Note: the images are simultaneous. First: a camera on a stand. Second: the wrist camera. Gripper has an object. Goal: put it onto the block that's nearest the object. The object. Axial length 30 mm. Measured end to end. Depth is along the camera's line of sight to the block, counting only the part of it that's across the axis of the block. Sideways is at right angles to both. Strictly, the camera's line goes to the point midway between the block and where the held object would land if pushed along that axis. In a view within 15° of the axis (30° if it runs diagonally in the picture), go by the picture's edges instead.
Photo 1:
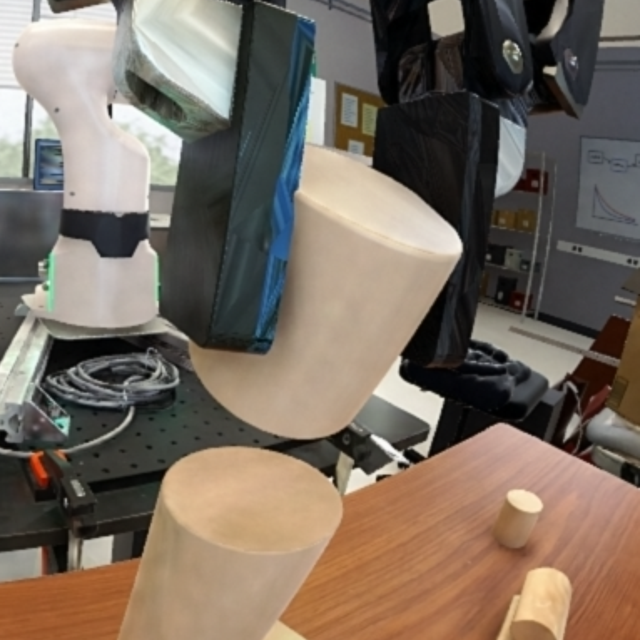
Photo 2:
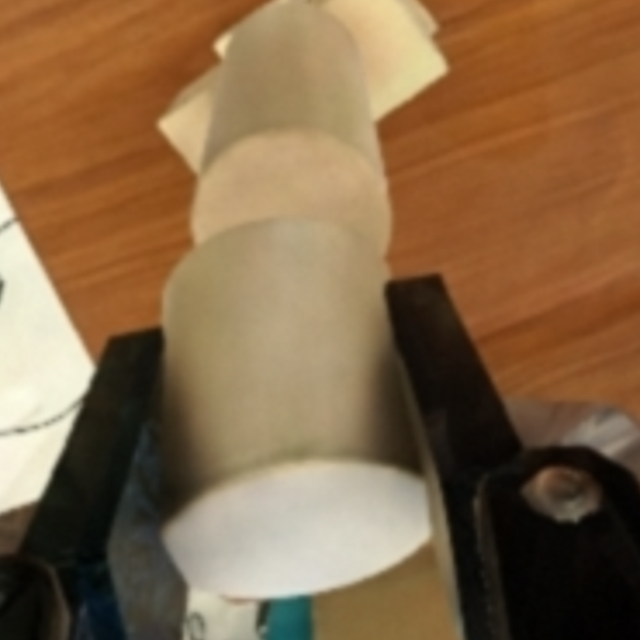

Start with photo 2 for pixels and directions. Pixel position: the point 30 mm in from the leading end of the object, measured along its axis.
[302, 538]

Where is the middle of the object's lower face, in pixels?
[278, 292]

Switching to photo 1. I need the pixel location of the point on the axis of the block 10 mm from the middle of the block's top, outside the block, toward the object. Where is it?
[265, 439]

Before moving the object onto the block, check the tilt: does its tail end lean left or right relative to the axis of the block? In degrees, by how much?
Right, 16 deg

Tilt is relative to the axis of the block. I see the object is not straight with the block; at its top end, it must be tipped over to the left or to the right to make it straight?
It must be tipped to the left.

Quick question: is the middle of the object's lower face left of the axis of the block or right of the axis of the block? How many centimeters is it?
Left, 0.03 cm

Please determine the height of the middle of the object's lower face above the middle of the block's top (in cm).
2.23 cm

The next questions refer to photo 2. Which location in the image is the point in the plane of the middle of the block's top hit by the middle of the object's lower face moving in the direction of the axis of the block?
[290, 220]

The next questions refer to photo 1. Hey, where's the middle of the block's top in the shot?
[253, 490]

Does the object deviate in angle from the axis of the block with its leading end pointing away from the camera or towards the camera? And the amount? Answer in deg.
Away, 19 deg

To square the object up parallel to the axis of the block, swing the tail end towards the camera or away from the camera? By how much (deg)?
Away, 19 deg

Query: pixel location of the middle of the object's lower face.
[277, 366]

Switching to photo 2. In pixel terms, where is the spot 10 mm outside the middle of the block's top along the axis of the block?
[285, 253]

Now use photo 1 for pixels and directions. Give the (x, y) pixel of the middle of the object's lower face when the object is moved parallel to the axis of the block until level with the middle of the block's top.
[252, 488]

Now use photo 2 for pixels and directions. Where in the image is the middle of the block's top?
[290, 224]
